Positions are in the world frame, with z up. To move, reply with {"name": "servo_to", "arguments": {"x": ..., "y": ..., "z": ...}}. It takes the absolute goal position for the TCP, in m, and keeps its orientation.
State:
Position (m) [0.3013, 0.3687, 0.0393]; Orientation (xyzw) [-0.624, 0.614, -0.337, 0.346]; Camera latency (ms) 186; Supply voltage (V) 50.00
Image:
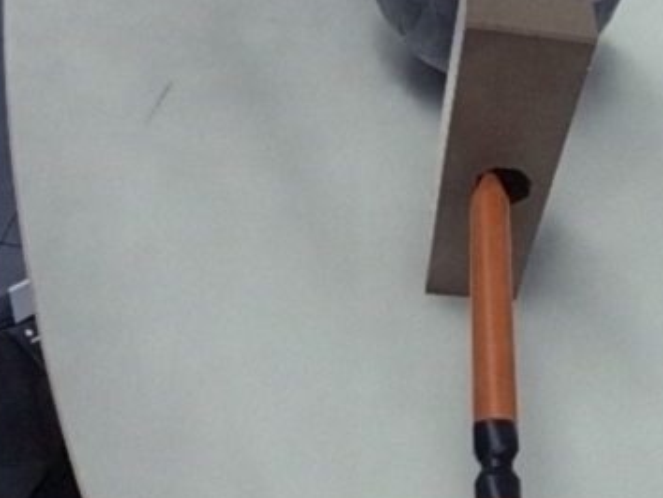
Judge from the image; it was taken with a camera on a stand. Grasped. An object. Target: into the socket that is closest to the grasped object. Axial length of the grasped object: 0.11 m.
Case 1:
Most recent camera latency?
186 ms
